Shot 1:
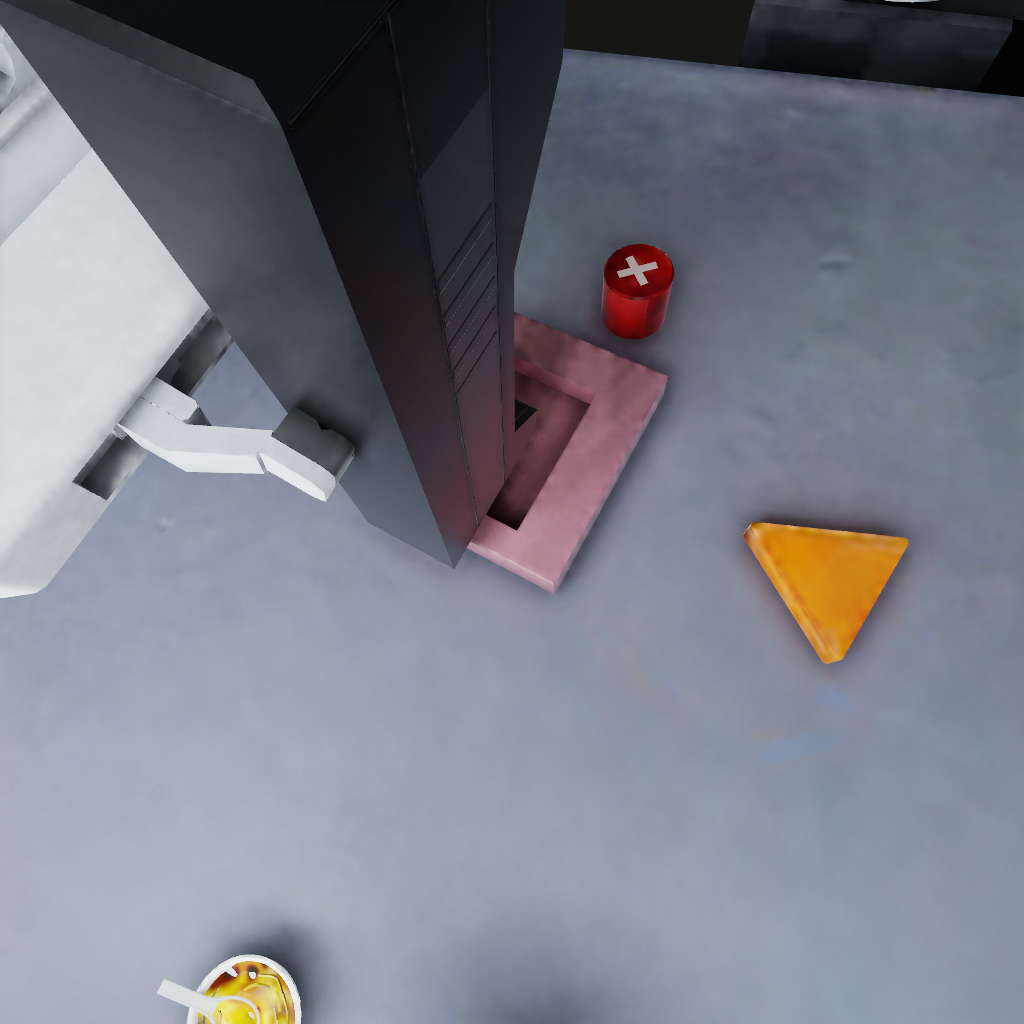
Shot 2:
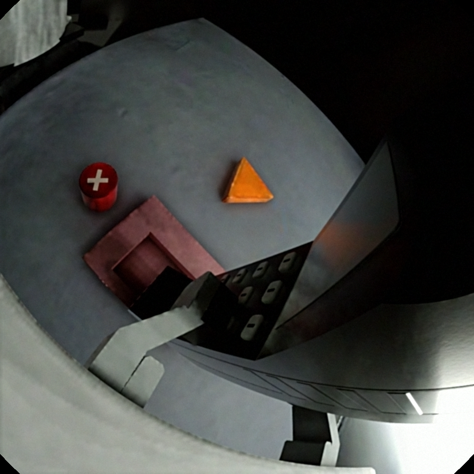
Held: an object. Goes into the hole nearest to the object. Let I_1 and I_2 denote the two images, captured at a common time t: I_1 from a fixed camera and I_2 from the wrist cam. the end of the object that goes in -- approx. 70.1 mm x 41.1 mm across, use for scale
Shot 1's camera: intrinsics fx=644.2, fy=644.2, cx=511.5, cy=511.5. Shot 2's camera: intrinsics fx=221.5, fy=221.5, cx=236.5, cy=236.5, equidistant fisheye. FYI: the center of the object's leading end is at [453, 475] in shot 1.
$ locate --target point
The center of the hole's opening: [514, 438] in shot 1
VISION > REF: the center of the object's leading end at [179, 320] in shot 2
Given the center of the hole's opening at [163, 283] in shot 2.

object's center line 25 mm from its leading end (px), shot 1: [448, 452]
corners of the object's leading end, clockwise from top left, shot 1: [452, 389], [535, 430], [454, 569], [368, 522]
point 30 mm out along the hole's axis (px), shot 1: [508, 405]
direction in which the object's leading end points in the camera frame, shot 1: [0.00, 0.30, 0.95]
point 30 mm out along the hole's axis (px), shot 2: [172, 280]
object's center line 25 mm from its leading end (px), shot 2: [191, 321]
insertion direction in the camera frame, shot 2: [-0.50, 0.24, 0.83]
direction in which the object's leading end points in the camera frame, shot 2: [-0.54, 0.31, 0.78]
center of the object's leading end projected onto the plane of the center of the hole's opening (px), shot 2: [178, 320]
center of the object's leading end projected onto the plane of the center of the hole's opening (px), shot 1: [455, 478]
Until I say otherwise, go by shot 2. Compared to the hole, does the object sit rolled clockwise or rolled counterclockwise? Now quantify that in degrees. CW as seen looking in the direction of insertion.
1° counterclockwise
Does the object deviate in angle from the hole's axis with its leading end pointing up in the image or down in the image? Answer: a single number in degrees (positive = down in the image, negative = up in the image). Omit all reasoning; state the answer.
5
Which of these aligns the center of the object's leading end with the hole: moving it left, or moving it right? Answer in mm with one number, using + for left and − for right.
12.5
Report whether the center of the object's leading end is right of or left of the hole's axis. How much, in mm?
12.5 mm right
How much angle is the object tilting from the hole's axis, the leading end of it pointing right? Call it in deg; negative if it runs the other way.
-3
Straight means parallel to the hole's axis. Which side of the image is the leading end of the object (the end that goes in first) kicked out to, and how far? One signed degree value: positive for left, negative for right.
3°
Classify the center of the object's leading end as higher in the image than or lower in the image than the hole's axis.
lower
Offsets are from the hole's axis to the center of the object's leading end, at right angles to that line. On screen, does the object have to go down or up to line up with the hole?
Up
